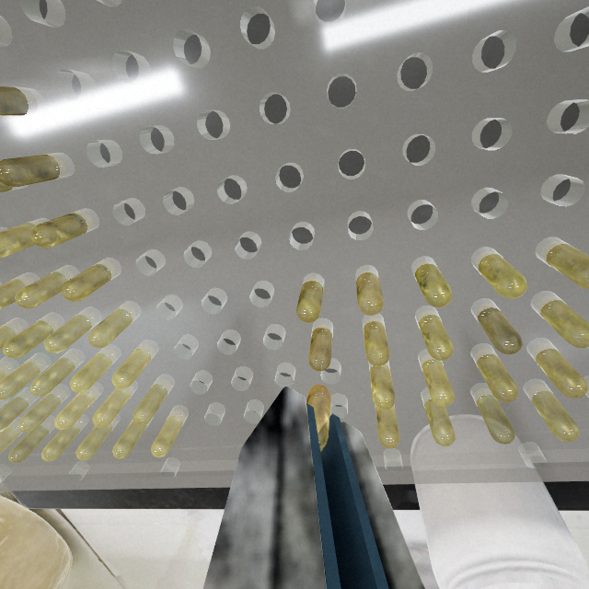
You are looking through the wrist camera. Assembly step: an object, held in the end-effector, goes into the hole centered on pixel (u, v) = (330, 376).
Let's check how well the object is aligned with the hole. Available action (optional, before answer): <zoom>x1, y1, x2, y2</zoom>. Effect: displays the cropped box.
<zoom>270, 310, 430, 470</zoom>
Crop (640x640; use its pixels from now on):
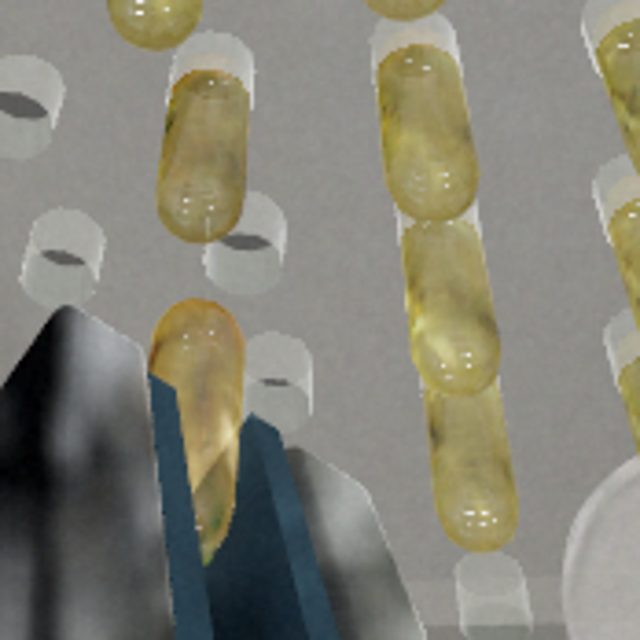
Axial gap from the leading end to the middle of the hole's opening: 17 mm
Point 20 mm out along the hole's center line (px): (233, 463)
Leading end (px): (200, 315)
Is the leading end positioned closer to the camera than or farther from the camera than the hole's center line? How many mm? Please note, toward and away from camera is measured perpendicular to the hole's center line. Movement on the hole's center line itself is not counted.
Closer, 10 mm
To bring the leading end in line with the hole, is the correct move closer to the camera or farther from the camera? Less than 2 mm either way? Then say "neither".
Farther
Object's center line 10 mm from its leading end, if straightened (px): (190, 433)
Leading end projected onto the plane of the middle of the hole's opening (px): (215, 159)
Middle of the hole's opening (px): (243, 264)
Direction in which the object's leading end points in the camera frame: [0.13, -0.41, 0.90]
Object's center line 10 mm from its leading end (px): (189, 427)
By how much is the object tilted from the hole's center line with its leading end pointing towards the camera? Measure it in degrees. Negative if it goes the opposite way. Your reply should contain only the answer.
-3
